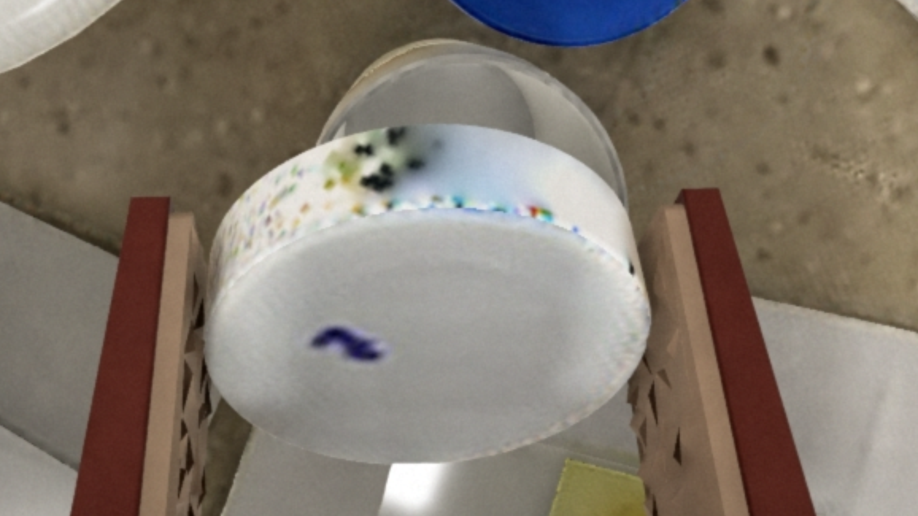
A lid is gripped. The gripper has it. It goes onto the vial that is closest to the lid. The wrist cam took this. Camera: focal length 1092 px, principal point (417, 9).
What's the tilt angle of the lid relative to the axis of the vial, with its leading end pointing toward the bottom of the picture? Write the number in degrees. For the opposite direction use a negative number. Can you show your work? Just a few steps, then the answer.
Leading end at (422, 269)
10 mm back along its center line: (429, 356)
If it were straight, that would be at (428, 301)
The difference has a component of 61.6 px toward the bottom of the picture
At about 10.48 px/mm, that's 61.6 / 10.48 = 5.9 mm
Its rear end leans asin(5.9 / 10) = 36° that way, so its leading end points toward the top of the picture
Answer: -36
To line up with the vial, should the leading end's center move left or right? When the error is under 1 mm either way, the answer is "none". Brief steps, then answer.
Leading end at (422, 269), vial at (466, 217)
Gap along the axis ≈ 17.9 mm
Pushed straight on, it lands at (415, 224)
Its miss has a component of 51.6 px left
Scale that way ≈ 8.46 px/mm
Offset = 51.6 / 8.46 = 6.1 mm
Answer: Right
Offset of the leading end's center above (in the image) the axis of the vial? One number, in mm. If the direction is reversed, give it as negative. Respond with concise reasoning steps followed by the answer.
Leading end at (422, 269), vial at (466, 217)
Gap along the axis ≈ 17.9 mm
Pushed straight on, it lands at (415, 224)
Its miss has a component of 6.0 px toward the bottom of the picture
Scale that way ≈ 8.36 px/mm
Offset = 6.0 / 8.36 = 0.7 mm
Answer: -0.7
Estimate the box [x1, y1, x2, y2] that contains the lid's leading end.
[210, 121, 631, 385]
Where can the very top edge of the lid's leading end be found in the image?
(433, 120)
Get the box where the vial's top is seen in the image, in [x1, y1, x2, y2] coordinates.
[302, 54, 628, 377]
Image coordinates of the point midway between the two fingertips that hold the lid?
(423, 254)
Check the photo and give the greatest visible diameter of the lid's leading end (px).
423
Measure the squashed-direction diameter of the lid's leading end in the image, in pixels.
263
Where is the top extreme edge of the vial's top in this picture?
(467, 52)
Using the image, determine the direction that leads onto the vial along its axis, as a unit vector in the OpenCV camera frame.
[-0.05, -0.06, 1.00]
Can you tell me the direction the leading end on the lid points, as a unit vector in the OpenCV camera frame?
[-0.06, -0.64, 0.77]
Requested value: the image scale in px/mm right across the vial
8.4
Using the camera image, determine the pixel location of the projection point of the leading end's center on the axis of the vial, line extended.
(482, 261)
